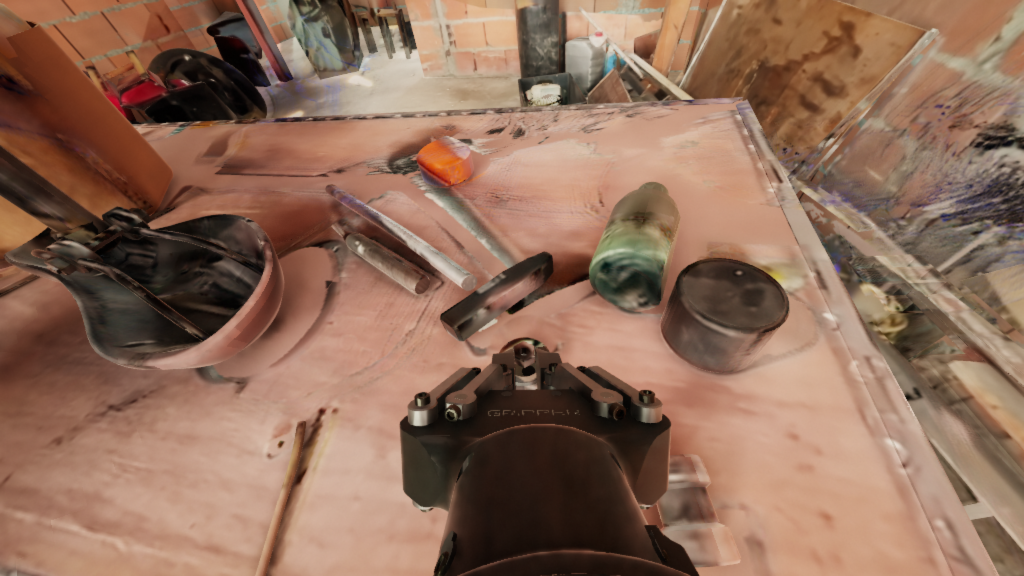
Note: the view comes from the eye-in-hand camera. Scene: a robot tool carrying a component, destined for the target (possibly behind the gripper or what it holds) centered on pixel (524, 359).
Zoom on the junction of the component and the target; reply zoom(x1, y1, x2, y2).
zoom(460, 310, 560, 410)
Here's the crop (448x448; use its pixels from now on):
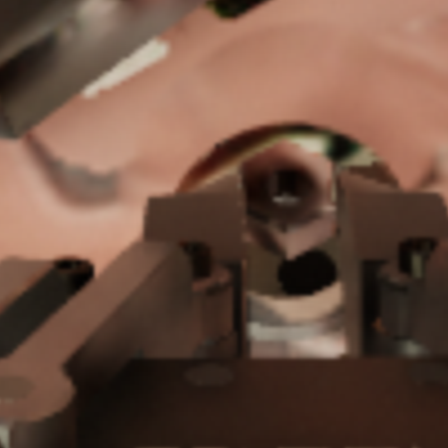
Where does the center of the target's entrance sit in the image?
[287, 221]
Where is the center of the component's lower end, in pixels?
[285, 215]
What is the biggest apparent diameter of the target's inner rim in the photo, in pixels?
165 px
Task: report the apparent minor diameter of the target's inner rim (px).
146 px
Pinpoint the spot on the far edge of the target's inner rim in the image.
[277, 151]
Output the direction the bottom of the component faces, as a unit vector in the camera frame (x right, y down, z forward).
[0.01, 0.63, 0.77]
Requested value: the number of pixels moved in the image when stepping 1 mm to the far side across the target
5.8
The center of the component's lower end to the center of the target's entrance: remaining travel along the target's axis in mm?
1.9 mm
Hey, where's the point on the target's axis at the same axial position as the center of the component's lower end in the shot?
[286, 215]
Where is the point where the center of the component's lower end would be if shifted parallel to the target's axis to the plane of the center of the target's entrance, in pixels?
[286, 221]
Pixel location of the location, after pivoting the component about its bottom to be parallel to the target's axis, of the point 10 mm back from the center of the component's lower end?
[281, 180]
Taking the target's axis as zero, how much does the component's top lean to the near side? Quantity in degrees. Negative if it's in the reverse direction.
+2.6
